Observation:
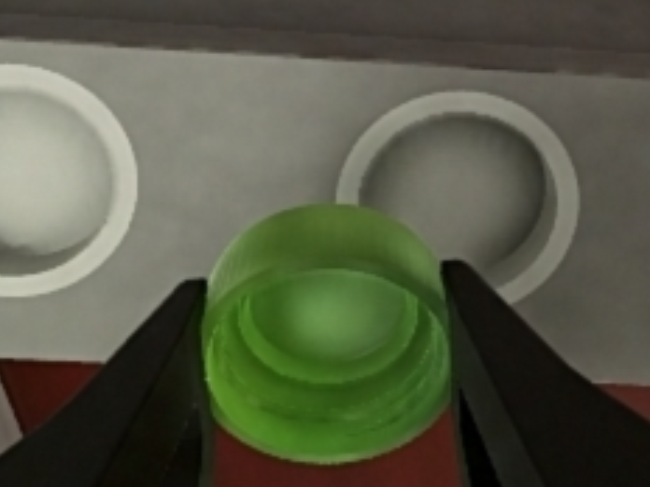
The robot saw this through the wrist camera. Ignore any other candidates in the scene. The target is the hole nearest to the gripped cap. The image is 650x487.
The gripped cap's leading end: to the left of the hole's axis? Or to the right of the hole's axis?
Left
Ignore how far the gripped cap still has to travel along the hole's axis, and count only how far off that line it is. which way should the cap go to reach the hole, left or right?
right
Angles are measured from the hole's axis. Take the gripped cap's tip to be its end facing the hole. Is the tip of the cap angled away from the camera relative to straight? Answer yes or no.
no
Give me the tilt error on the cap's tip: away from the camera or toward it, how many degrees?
Toward the camera, 12°
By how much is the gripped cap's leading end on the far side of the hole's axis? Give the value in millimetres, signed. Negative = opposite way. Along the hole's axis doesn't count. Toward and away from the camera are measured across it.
-5.1
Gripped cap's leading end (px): (328, 294)
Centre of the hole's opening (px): (458, 205)
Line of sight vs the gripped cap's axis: 39 degrees
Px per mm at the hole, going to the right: 6.2
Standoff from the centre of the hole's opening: 29.5 mm
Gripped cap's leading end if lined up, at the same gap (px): (494, 291)
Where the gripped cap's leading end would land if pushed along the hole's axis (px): (323, 207)
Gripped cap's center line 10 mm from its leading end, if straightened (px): (330, 334)
